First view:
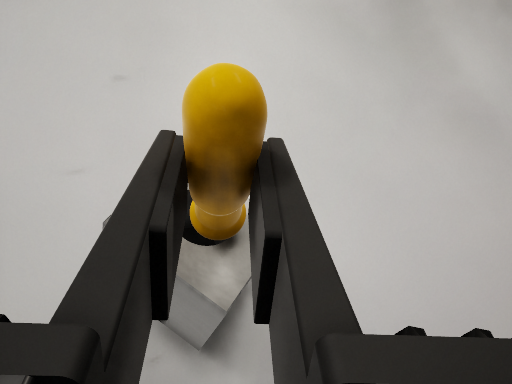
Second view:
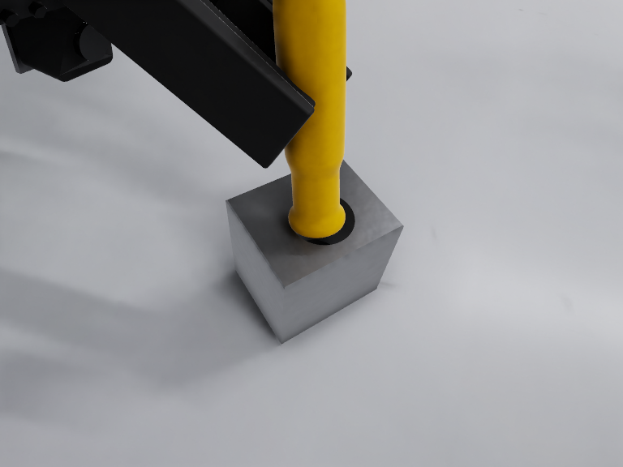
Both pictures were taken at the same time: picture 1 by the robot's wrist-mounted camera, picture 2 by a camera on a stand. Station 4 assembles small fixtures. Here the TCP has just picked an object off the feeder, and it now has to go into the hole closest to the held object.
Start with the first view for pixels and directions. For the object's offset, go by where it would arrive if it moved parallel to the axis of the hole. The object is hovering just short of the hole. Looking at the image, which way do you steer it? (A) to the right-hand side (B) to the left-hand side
B
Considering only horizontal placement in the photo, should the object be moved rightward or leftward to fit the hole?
It should be moved leftward.
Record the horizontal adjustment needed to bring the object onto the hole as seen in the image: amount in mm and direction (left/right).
4 mm left
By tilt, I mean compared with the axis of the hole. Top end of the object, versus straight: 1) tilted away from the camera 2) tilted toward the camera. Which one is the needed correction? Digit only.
1
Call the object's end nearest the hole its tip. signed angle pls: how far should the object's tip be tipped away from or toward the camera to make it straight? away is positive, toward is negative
-15°
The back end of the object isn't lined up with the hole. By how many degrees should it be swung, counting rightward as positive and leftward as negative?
+7°
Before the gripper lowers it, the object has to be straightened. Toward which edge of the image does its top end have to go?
Right
